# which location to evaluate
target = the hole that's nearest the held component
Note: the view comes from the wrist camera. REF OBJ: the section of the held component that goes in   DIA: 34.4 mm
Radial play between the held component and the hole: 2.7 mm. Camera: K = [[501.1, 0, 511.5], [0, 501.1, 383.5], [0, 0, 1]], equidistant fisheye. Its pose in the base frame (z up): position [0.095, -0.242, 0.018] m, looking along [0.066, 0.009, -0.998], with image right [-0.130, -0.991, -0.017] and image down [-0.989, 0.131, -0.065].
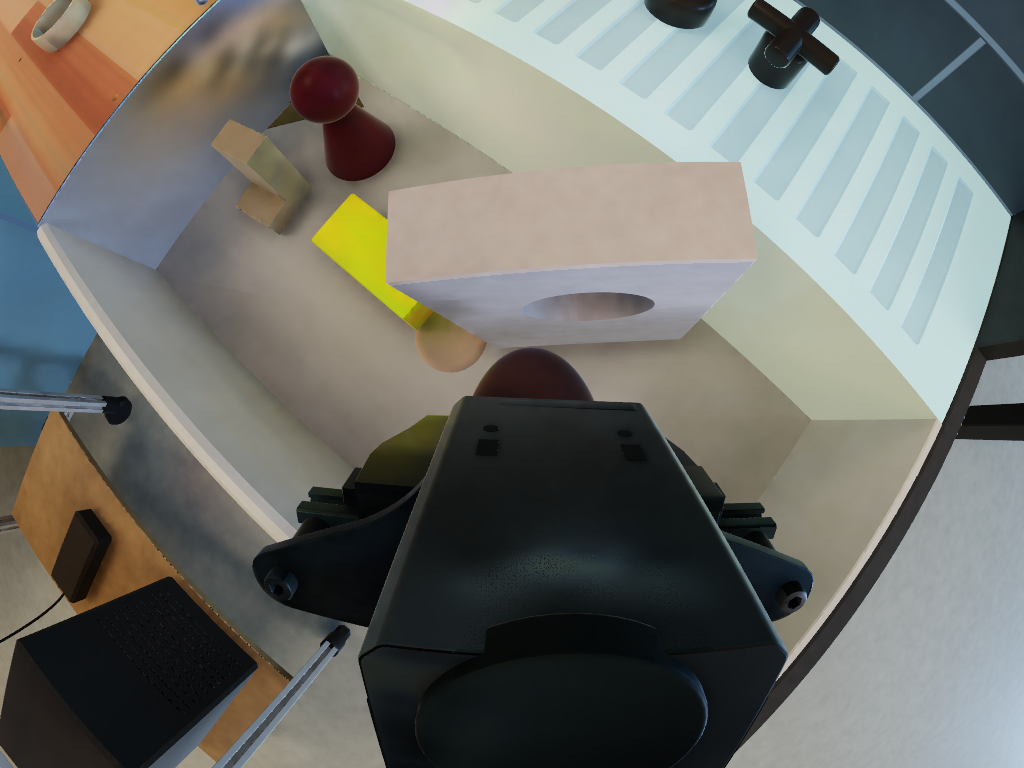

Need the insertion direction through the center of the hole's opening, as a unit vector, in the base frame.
[1.00, -0.10, 0.00]
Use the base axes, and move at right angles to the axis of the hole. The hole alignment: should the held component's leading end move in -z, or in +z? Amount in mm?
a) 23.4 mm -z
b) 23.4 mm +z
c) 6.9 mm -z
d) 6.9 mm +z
c
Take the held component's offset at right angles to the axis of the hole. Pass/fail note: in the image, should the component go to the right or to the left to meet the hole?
To the right
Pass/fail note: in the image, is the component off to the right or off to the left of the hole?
Off to the left
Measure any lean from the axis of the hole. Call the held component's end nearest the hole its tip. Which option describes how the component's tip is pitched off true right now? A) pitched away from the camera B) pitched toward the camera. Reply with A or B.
A
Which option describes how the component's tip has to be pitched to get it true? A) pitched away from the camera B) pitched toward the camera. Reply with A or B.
B
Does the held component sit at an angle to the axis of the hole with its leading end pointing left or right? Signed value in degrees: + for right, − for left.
-1
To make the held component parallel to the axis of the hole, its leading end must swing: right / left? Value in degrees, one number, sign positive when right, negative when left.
1
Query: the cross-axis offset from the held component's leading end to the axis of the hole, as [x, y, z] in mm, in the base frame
[-1.8, -18.1, -6.9]
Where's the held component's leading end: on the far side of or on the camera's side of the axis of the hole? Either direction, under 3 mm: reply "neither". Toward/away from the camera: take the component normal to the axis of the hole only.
Camera's side
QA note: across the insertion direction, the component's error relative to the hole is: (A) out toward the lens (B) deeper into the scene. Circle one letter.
A
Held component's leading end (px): (529, 350)
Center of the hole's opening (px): (588, 308)
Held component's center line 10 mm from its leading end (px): (531, 384)
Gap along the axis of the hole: 13.2 mm
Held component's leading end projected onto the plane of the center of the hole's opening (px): (528, 304)
